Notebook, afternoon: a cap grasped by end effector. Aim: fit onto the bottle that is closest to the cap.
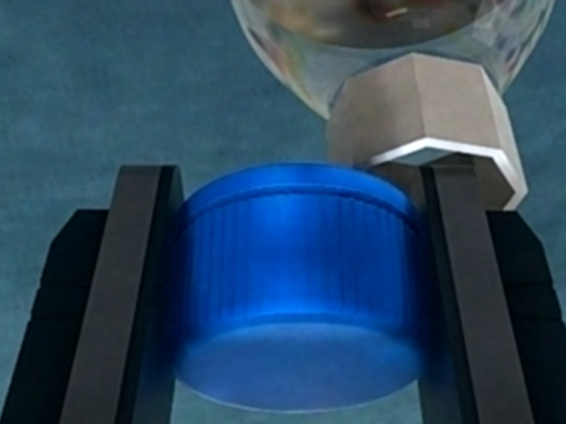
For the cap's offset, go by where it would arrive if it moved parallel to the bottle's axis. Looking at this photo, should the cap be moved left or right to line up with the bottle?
It should be moved right.
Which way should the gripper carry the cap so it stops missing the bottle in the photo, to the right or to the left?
It should carry it to the right.
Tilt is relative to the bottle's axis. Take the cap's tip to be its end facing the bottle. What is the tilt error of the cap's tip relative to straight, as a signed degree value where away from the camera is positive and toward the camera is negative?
-4°
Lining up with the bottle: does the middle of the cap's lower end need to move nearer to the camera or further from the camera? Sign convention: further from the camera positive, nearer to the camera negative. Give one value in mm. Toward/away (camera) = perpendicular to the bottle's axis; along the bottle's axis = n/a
2
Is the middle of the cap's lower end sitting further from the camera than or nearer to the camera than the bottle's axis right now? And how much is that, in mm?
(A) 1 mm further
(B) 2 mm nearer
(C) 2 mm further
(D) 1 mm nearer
B
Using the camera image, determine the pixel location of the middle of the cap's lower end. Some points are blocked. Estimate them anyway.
x=297, y=230
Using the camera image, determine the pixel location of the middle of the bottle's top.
x=427, y=200
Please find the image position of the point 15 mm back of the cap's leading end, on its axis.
x=298, y=346
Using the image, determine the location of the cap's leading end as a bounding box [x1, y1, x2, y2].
[174, 161, 419, 285]
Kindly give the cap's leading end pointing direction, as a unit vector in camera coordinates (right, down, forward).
[-0.01, -0.77, 0.64]
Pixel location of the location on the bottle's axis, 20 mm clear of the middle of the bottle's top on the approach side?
x=450, y=345
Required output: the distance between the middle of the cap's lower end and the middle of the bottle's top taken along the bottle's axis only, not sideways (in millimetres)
4 mm
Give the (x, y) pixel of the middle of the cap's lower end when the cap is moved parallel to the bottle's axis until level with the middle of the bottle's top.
x=296, y=203
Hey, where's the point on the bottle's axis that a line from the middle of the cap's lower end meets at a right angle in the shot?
x=432, y=228
